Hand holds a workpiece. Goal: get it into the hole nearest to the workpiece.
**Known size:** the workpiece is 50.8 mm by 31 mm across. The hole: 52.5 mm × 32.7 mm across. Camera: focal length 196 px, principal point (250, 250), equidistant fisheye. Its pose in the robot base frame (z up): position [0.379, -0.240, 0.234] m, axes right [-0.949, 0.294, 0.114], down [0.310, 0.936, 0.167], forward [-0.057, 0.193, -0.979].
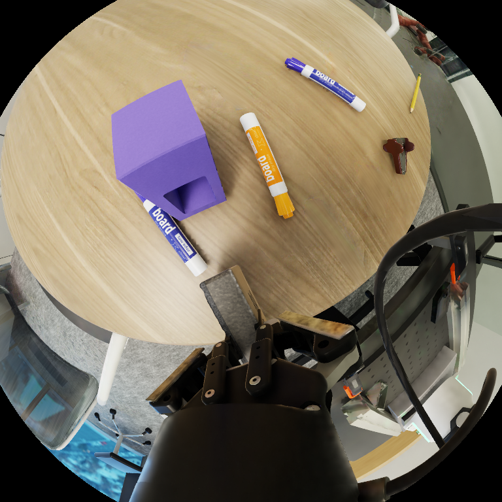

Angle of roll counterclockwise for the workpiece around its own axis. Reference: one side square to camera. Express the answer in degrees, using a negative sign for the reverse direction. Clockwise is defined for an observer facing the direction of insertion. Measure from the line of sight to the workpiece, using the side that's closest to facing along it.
13.5
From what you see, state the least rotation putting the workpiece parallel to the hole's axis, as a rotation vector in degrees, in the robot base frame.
[1, 1, -3]
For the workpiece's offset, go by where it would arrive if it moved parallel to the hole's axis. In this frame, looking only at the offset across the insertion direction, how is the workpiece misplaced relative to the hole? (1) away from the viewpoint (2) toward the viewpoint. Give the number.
1
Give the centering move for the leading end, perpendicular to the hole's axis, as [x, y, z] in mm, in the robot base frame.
[-6.0, -9.2, 32.9]
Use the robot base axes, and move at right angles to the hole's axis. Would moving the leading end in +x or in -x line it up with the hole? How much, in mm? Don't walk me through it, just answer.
-x, 6.0 mm
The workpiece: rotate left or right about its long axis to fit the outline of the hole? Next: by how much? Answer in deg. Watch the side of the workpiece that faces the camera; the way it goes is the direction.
Right, 5.2°
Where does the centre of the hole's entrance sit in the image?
(193, 197)
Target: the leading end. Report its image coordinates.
(220, 272)
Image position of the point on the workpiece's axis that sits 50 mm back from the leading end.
(245, 320)
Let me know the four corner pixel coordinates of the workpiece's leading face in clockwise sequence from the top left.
(198, 283), (213, 276), (238, 264), (230, 267)
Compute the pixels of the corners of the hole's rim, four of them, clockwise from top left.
(161, 195), (205, 175), (217, 200), (184, 214)
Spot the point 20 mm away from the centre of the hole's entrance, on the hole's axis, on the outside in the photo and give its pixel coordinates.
(201, 220)
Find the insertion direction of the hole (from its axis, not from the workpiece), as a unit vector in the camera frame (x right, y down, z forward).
[-0.39, -0.92, 0.06]
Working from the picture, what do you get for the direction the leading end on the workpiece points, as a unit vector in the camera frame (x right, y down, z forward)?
[-0.44, -0.90, 0.03]
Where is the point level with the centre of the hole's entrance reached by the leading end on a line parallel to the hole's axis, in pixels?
(196, 212)
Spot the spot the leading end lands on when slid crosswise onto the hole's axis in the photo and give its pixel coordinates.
(222, 271)
